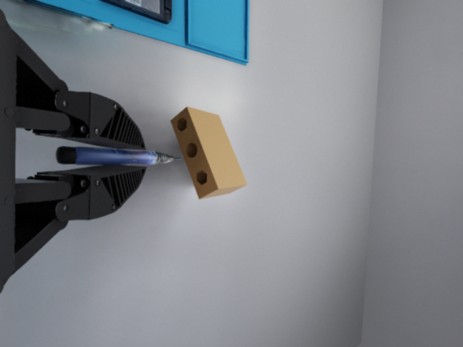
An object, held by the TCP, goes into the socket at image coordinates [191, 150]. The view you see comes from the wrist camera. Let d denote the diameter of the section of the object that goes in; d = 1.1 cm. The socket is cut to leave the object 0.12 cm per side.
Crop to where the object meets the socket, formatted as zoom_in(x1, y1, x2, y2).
zoom_in(110, 120, 210, 220)
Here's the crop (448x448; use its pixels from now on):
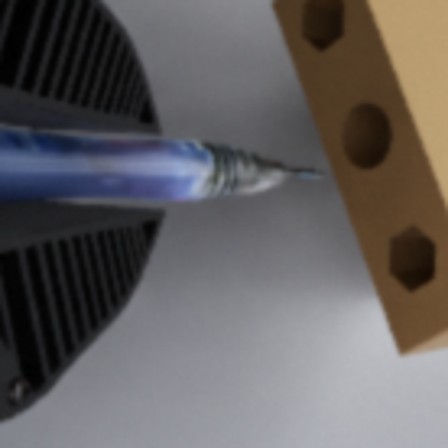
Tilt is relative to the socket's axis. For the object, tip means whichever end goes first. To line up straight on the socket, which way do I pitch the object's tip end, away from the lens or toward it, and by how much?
Away from the lens, 7.5°
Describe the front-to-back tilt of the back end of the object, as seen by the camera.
Leaning away from the camera
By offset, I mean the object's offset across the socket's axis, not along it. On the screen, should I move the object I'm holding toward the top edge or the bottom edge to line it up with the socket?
top
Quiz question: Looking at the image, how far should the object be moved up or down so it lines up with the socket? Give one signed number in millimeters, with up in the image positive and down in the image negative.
+8.2 mm
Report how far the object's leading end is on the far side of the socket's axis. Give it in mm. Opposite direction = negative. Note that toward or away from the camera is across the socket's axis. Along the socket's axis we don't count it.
9.9
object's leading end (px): (322, 174)
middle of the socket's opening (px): (366, 136)
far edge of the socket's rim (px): (341, 135)
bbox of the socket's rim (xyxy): [342, 102, 391, 169]
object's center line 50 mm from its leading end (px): (85, 167)
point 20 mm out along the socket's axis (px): (292, 131)
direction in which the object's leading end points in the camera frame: [0.65, -0.02, 0.76]
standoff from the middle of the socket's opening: 1.9 mm
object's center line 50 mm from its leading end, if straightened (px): (106, 170)
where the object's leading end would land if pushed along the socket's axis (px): (329, 174)
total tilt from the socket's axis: 7.5°
